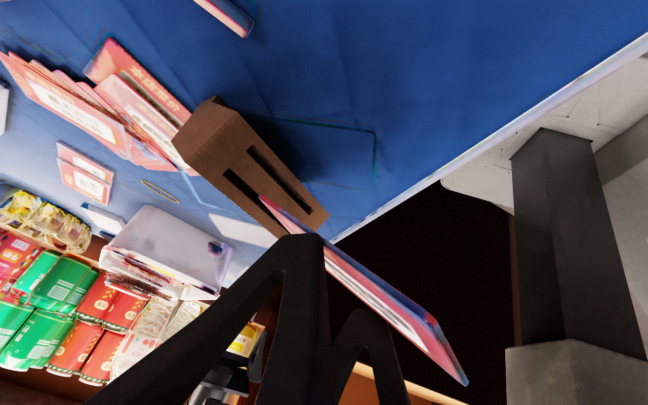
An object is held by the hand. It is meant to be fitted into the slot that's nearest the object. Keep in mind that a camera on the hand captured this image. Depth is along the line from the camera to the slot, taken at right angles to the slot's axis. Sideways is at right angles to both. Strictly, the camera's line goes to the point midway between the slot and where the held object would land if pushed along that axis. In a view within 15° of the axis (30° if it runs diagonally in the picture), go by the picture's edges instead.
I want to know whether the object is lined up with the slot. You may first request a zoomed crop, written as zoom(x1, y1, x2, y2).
zoom(170, 25, 550, 405)
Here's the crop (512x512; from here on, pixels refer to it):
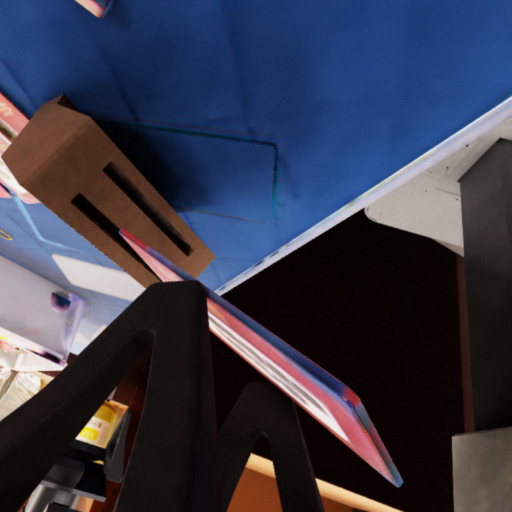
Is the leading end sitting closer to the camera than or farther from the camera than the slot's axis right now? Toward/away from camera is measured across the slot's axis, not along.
farther
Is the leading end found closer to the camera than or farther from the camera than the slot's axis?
farther
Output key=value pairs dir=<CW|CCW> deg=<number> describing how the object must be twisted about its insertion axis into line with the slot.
dir=CCW deg=5
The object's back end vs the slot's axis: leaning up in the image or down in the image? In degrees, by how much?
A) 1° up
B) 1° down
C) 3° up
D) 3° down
C
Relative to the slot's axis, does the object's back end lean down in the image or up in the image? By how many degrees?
up, 3°
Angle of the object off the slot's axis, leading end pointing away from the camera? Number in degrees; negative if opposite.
0
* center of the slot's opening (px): [126, 243]
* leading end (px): [163, 277]
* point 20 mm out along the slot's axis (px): [146, 262]
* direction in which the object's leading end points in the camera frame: [-0.58, -0.32, 0.75]
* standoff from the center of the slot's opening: 28.2 mm
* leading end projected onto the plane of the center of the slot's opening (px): [132, 249]
